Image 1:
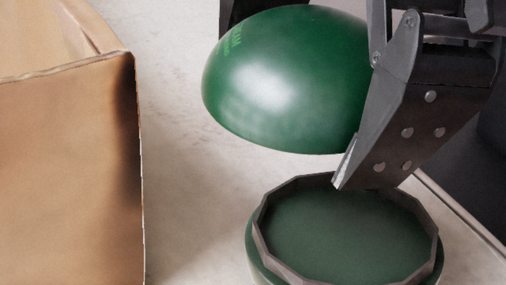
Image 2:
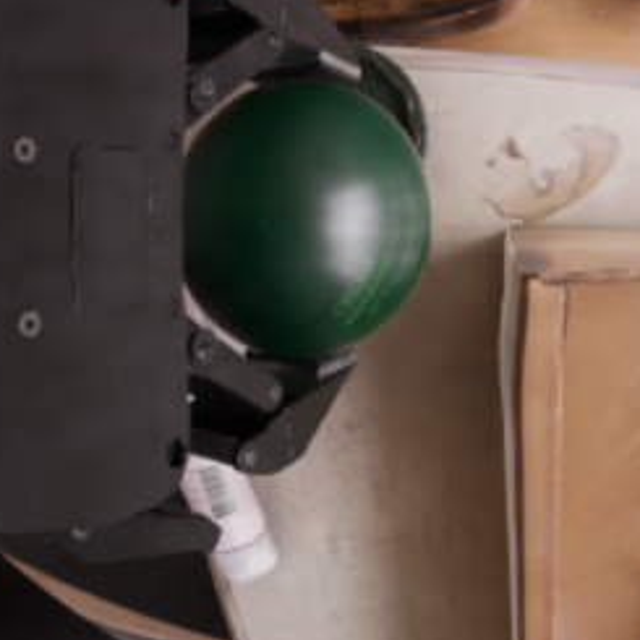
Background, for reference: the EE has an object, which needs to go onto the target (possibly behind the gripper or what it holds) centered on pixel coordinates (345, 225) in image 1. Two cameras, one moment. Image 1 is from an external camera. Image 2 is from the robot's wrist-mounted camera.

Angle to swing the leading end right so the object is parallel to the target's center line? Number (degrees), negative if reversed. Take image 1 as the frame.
0
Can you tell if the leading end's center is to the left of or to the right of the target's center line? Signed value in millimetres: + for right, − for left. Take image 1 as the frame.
-20.2
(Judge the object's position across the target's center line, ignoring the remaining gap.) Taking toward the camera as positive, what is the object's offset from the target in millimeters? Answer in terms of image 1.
-14.3 mm
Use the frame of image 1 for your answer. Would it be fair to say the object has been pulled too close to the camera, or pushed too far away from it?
pushed
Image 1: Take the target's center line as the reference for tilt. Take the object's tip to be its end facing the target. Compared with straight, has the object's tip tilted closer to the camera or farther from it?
Farther from the camera.
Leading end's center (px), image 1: (306, 91)
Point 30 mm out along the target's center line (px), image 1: (355, 160)
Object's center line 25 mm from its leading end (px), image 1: (311, 30)
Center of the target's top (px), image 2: (322, 141)
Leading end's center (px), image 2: (298, 219)
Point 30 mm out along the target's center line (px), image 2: (295, 136)
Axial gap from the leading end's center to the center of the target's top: 47.2 mm
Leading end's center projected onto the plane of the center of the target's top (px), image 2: (340, 208)
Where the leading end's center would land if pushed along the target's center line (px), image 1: (296, 195)
